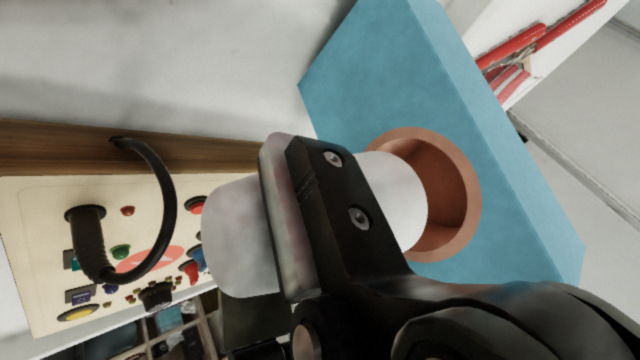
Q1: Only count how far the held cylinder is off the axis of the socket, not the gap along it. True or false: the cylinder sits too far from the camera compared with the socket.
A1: True
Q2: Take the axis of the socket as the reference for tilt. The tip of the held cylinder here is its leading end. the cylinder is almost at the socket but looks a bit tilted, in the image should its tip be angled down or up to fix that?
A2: its tip should be angled up.
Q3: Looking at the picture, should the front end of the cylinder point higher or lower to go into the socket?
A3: higher
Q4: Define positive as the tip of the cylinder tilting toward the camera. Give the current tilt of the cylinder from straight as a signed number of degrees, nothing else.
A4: -3
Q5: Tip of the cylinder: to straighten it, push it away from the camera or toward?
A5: Toward
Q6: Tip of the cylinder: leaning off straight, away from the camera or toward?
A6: Away
